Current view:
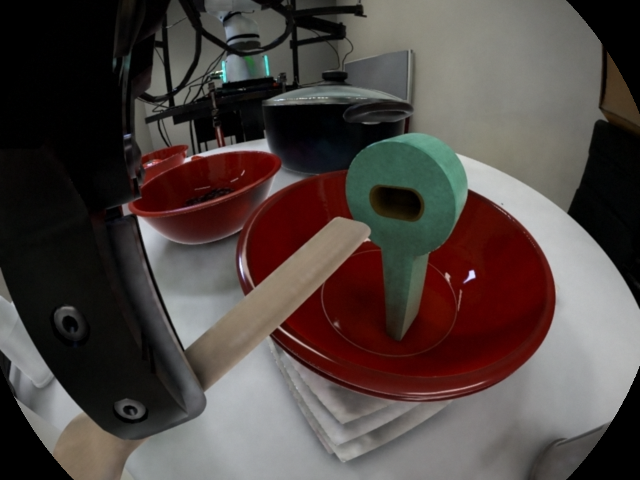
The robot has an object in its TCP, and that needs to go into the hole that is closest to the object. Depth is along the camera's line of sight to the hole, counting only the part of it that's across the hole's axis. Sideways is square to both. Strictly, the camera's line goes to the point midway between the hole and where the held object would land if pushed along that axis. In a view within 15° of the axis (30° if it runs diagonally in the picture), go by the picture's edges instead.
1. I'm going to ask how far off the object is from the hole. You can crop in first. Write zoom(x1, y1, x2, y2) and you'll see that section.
zoom(130, 70, 450, 390)
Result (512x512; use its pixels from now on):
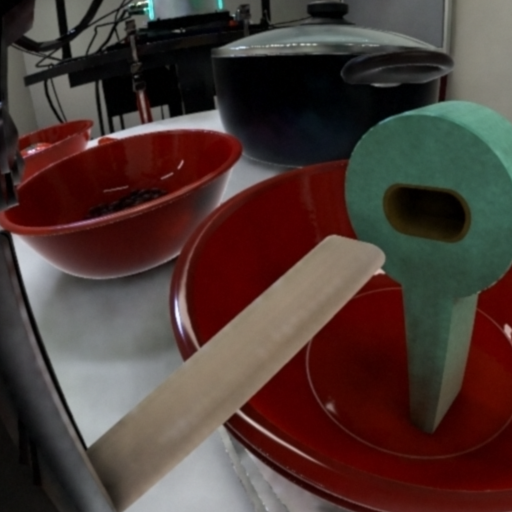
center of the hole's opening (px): (424, 212)
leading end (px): (357, 247)
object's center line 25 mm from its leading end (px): (253, 342)
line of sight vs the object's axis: 53.6 deg
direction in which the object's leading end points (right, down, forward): [0.67, -0.58, 0.47]
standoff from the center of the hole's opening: 21.8 mm
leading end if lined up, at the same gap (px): (371, 256)
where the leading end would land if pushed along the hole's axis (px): (412, 205)

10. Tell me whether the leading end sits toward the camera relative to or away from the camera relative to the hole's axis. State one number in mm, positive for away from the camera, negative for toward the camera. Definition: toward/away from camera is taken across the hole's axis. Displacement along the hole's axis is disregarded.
1.3

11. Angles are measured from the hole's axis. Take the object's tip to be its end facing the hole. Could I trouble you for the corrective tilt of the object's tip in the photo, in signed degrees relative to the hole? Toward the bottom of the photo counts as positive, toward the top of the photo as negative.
+4.5°

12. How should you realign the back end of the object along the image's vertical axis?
Tilt it up

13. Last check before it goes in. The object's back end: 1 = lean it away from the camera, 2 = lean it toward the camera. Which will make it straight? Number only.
2
